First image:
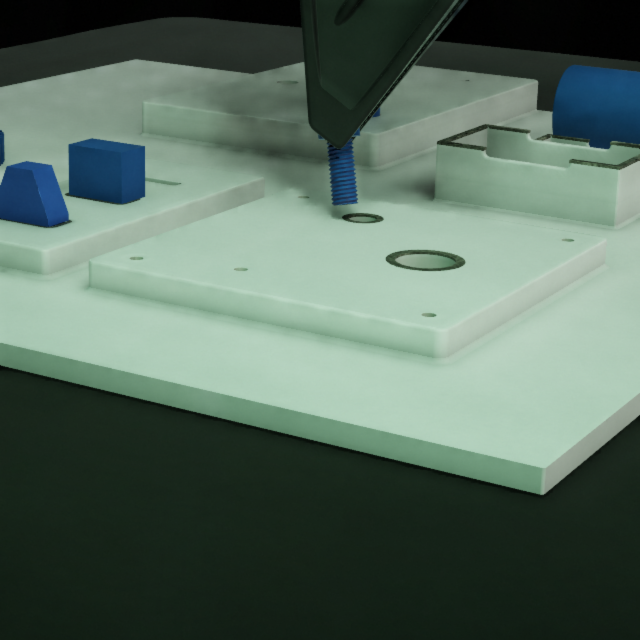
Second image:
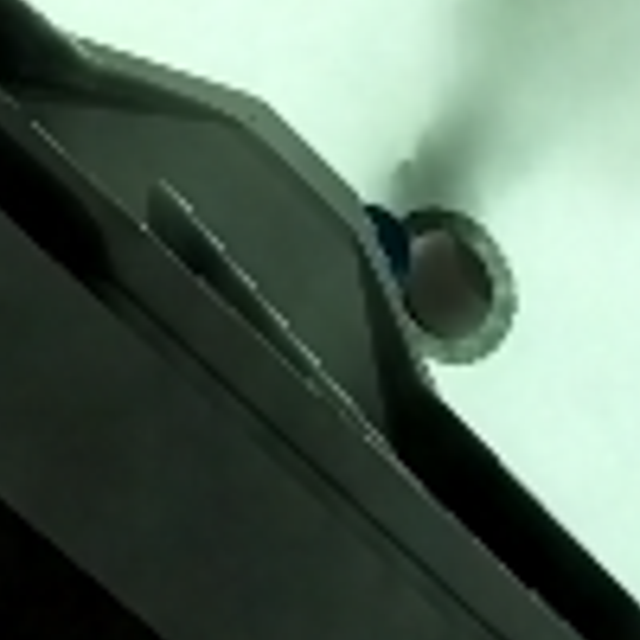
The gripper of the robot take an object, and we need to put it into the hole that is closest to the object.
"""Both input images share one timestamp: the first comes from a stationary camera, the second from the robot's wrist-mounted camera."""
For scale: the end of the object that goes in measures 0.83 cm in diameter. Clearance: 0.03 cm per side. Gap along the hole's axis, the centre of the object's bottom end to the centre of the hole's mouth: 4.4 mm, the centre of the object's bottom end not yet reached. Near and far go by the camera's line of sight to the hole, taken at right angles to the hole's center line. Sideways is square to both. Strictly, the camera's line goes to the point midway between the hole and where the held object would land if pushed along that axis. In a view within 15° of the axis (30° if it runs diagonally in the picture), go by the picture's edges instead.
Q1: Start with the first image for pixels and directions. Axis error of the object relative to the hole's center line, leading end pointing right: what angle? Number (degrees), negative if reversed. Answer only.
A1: +8

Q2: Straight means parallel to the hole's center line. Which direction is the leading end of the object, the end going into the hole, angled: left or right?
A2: right

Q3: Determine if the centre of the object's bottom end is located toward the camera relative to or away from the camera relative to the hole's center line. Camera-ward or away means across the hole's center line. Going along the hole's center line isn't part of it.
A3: Toward

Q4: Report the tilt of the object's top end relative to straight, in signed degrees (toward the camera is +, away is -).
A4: -14°
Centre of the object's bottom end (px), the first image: (345, 204)
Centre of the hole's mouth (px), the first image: (362, 218)
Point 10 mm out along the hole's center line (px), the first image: (364, 186)
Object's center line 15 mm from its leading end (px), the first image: (340, 155)
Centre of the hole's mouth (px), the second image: (444, 286)
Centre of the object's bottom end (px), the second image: (364, 254)
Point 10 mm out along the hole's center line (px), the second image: (381, 320)
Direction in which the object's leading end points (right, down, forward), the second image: [0.44, 0.17, 0.88]
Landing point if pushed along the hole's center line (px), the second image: (392, 240)
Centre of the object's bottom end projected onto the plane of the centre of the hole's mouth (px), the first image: (344, 218)
